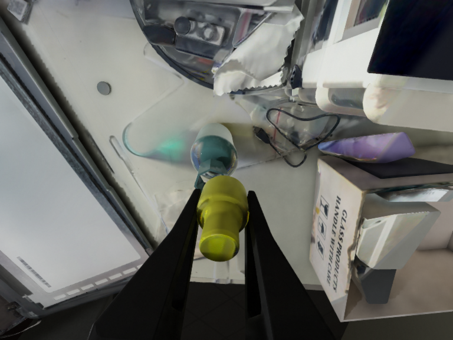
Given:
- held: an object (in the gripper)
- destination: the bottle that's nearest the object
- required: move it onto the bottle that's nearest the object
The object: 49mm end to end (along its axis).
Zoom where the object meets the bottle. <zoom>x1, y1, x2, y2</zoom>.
<zoom>160, 130, 300, 270</zoom>
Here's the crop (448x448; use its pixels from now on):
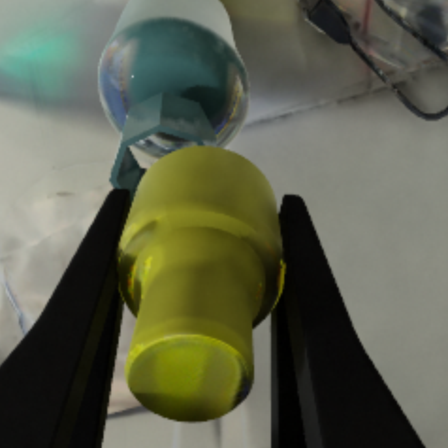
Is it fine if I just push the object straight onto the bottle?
No. Swing the object's rear end 4 degrees right, pivoting on its leading end. Shift the object 8.5 mm left and 1.1 mm towards the camera. Then push it straight on.
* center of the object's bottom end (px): (205, 212)
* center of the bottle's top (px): (164, 176)
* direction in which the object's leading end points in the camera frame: [0.04, -0.34, 0.94]
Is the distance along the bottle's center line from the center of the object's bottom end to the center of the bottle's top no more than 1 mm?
no
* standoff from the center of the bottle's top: 13.9 mm
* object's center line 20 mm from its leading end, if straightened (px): (207, 268)
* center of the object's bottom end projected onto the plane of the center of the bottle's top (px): (203, 181)
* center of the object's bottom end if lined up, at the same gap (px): (162, 206)
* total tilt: 4 degrees
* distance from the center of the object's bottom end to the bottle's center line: 8.6 mm
